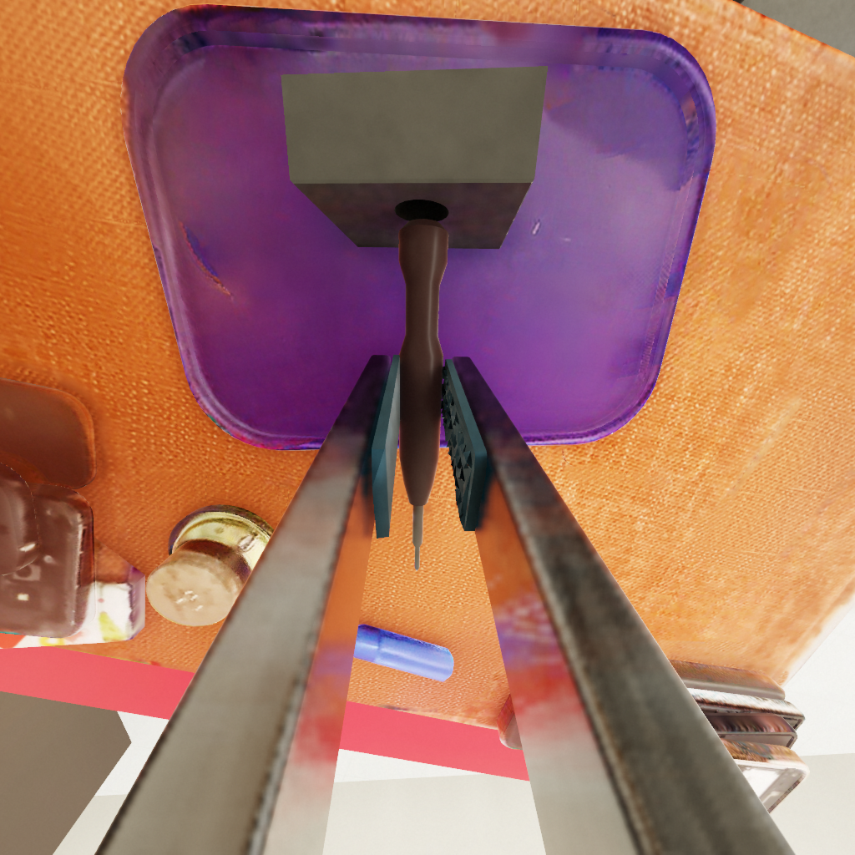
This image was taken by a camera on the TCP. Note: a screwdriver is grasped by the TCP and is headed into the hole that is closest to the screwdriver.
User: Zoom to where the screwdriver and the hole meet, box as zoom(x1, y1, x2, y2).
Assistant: zoom(320, 140, 620, 440)
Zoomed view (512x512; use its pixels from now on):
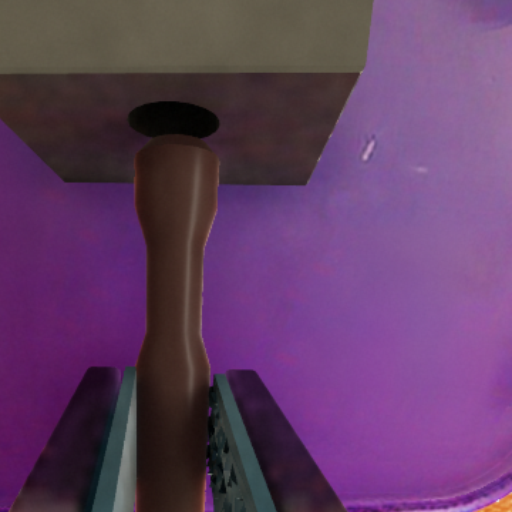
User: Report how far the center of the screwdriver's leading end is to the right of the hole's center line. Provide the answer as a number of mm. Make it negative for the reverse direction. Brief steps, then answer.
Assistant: Leading end at (177, 146), hole at (173, 123)
Gap along the axis ≈ 2.6 mm
Pushed straight in, it lands at (177, 127)
Its miss has a component of 4.4 px right
Scale that way ≈ 6.25 px/mm
Offset = 4.4 / 6.25 = 0.7 mm
=> 0.7
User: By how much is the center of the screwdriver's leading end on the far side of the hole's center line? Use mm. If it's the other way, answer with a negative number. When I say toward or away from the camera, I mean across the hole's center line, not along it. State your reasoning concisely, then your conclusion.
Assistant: Leading end at (177, 146), hole at (173, 123)
Gap along the axis ≈ 2.6 mm
Pushed straight in, it lands at (177, 127)
Its miss has a component of 4.7 px to the far side
Scale that way ≈ 2.63 px/mm
Offset = 4.7 / 2.63 = 1.8 mm
=> 1.8
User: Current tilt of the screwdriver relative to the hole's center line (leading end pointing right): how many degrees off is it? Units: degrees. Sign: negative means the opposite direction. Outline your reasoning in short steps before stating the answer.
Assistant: Leading end at (177, 146)
50 mm back along its center line: (171, 447)
If it were straight, that would be at (168, 447)
The difference has a component of 2.4 px right
At about 5.18 px/mm, that's 2.4 / 5.18 = 0.5 mm
Its back end leans asin(0.5 / 50) = 1° that way, so its leading end points left
=> -1
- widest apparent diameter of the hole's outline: 93 px
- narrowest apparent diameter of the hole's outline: 40 px
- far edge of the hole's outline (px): (173, 141)
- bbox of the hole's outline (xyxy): [126, 101, 219, 141]
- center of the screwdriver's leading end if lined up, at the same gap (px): (173, 141)
